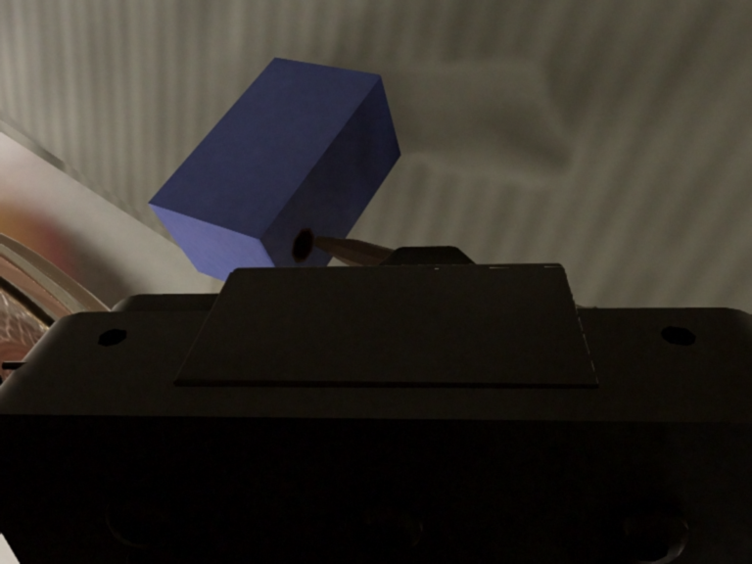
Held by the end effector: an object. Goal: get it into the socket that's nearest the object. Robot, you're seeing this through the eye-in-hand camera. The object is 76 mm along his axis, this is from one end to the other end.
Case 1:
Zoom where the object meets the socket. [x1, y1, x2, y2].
[260, 190, 410, 340]
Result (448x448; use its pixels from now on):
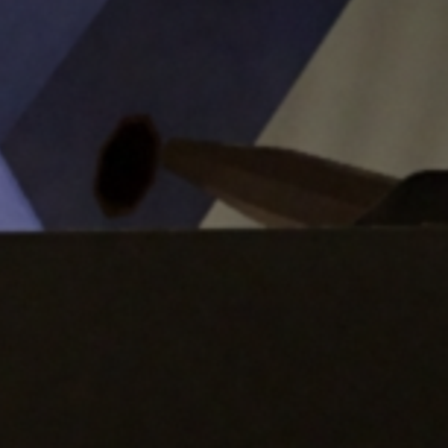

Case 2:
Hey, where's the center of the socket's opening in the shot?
(127, 166)

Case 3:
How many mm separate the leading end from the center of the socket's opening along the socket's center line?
5.1 mm

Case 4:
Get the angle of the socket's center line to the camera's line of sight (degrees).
57

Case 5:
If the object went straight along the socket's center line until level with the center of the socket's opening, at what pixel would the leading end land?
(123, 138)

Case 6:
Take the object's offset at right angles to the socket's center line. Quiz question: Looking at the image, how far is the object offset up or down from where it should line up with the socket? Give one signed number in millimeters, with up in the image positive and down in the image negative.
+2.3 mm

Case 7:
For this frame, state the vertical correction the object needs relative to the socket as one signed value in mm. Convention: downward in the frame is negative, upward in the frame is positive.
-2.3 mm

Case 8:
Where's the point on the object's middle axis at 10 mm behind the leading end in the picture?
(256, 180)

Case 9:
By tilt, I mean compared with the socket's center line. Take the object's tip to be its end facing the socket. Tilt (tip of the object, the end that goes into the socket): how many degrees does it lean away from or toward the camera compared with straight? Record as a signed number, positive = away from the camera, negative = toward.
6°

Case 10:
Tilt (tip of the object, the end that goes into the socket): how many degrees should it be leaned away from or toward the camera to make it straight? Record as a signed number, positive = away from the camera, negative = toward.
-6°

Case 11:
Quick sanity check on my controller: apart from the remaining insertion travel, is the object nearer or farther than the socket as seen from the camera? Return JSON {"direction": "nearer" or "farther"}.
{"direction": "nearer"}

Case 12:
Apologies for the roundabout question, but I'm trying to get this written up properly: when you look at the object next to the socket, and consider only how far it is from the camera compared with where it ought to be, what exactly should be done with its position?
Move it farther from the camera
